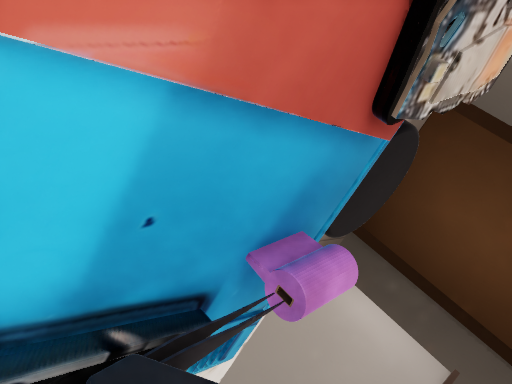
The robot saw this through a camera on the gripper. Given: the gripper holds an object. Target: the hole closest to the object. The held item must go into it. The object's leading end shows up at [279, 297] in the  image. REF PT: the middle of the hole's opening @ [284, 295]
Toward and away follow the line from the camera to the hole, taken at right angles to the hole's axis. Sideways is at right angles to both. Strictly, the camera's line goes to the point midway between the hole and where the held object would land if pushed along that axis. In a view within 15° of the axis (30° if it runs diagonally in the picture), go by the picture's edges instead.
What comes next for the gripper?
Swing the object's tail end 5° away from the camera, pivoting on its leading end. Twist it 6° clockwise, as seen from its tail end. Shift the object 0.5 mm away from the camera. Then push it straight in.
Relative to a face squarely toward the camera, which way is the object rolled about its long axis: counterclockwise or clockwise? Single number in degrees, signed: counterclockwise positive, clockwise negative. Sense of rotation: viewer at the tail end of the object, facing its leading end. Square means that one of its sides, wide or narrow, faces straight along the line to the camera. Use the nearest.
30
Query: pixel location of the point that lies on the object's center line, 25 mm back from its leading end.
[232, 324]
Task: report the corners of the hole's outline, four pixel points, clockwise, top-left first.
[279, 286], [292, 299], [289, 305], [276, 292]
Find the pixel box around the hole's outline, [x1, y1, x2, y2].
[276, 286, 292, 305]
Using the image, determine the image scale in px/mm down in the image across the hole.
2.8
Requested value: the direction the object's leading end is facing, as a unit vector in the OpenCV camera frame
[0.62, -0.17, 0.76]
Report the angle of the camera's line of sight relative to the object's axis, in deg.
42
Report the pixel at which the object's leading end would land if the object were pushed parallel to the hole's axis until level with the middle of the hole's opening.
[284, 294]
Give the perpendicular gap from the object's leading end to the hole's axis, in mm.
0.7
